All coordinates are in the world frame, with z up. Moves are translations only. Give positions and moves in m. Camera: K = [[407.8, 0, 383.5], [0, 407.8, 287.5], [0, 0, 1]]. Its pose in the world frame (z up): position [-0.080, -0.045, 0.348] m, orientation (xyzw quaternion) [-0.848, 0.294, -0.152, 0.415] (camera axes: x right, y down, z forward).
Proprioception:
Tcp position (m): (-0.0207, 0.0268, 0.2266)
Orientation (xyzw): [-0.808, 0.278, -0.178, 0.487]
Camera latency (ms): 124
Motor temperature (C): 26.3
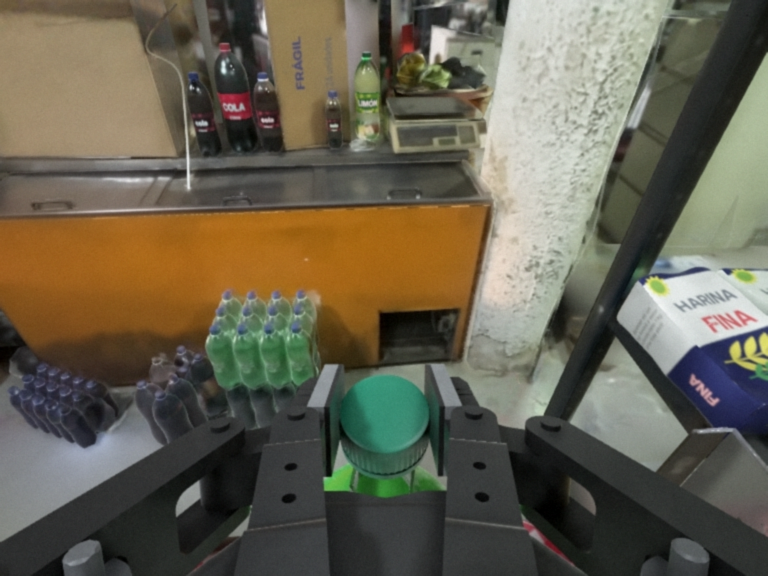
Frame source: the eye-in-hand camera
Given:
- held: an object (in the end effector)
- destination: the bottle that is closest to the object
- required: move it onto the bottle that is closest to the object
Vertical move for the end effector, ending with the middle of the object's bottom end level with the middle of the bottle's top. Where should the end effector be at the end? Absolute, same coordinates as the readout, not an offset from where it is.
(-0.0207, 0.0268, 0.2027)
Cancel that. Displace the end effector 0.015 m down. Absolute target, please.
(-0.0207, 0.0268, 0.2116)
